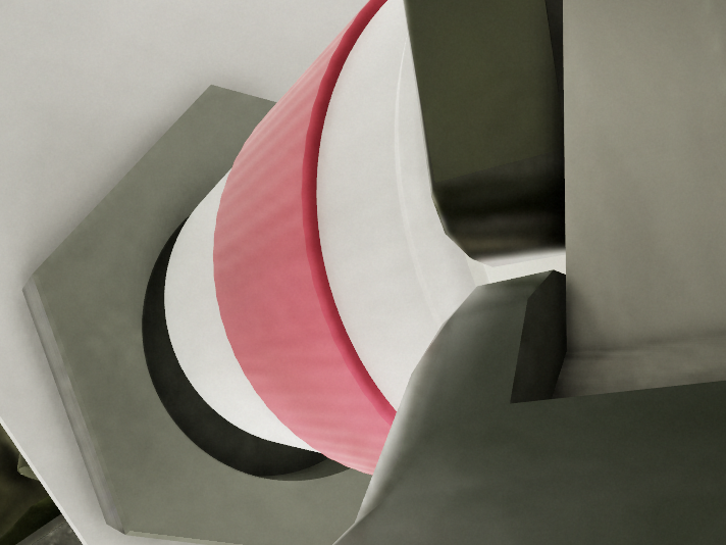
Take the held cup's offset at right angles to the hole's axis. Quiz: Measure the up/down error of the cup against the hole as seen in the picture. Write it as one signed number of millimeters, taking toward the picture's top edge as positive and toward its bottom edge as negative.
+5.1 mm
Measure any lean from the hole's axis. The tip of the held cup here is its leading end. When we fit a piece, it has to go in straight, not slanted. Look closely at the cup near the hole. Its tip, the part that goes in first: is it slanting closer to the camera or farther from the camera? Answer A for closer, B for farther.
A
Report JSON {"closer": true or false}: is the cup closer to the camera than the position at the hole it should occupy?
{"closer": false}
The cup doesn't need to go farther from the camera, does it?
No, it doesn't.
